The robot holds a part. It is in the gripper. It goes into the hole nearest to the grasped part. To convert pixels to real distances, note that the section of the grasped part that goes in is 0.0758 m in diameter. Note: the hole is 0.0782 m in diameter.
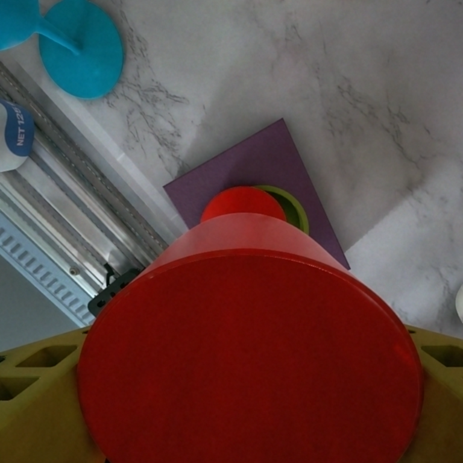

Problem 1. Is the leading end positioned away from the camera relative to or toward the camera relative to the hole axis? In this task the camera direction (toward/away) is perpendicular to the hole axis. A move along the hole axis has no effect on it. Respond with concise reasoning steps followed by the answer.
Leading end at (243, 229), hole at (260, 233)
Gap along the axis ≈ 8.0 mm
Pushed straight in, it lands at (243, 227)
Its miss has a component of 7.4 px toward the camera
Scale that way ≈ 1.05 px/mm
Offset = 7.4 / 1.05 = 7.0 mm
Answer: toward
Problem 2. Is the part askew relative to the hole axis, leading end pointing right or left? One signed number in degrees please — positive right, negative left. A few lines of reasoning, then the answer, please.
Leading end at (243, 229)
50 mm back along its center line: (243, 248)
If it were straight, that would be at (242, 250)
The difference has a component of 1.0 px right
At about 1.45 px/mm, that's 1.0 / 1.45 = 0.7 mm
Its tail end leans asin(0.7 / 50) = 1° that way, so its leading end points left
Answer: -1
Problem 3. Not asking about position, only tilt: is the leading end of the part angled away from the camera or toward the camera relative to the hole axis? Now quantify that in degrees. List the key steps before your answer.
If it were straight, the part would be seen about 16° from end-on
It's seen about 15° from end-on
Its tail end leans 16 - 15 = 1° toward the camera, so its leading end points away from the camera
Answer: away, 1°
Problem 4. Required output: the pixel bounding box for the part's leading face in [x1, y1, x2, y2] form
[200, 186, 286, 269]
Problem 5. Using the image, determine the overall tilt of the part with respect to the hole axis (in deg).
1°
